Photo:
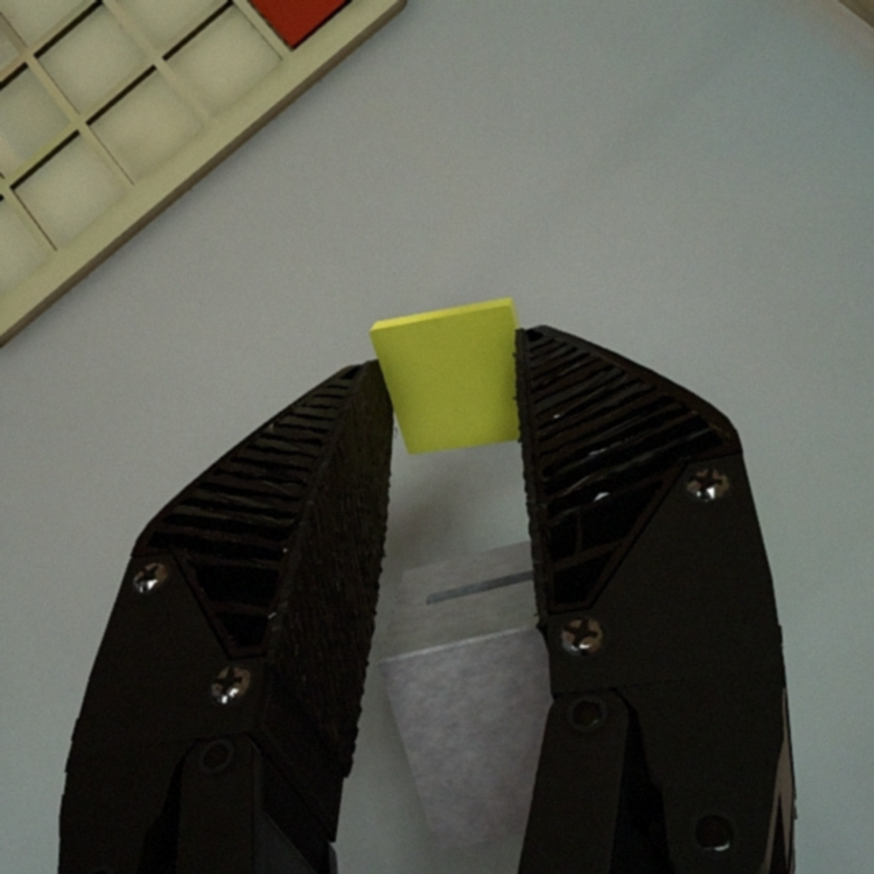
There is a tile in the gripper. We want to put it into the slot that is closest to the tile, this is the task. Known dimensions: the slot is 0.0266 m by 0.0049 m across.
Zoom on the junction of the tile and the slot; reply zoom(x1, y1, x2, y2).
zoom(320, 320, 820, 820)
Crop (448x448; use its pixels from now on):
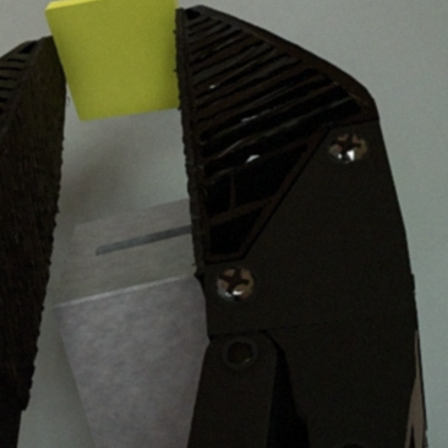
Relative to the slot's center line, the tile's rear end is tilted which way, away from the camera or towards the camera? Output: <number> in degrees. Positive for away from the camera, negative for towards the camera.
-14.9
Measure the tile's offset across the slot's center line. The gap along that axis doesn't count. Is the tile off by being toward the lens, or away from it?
Away from the lens, 3 mm.
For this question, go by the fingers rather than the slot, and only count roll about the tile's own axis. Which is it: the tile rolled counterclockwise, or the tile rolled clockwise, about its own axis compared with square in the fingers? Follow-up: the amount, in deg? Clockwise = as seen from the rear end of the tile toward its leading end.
Clockwise, 5.4 degrees
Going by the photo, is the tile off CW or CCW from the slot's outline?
It's off 12.1° CW.
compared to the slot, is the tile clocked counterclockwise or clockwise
clockwise
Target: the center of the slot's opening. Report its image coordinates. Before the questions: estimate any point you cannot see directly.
(158, 236)
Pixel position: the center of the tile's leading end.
(139, 108)
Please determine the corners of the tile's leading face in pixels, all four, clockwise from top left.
(83, 112), (201, 96), (199, 104), (79, 121)
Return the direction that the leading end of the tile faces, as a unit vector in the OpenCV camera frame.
[0.26, 0.86, 0.44]
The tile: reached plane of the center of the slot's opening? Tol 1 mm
No
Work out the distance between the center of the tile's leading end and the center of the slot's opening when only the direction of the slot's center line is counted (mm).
26 mm
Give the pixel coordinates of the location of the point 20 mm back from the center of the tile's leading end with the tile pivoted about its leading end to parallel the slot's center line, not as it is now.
(113, 14)
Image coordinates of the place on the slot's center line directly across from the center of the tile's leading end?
(124, 116)
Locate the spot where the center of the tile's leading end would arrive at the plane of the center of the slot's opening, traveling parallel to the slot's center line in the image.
(172, 227)
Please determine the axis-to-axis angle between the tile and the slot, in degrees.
14.9 degrees
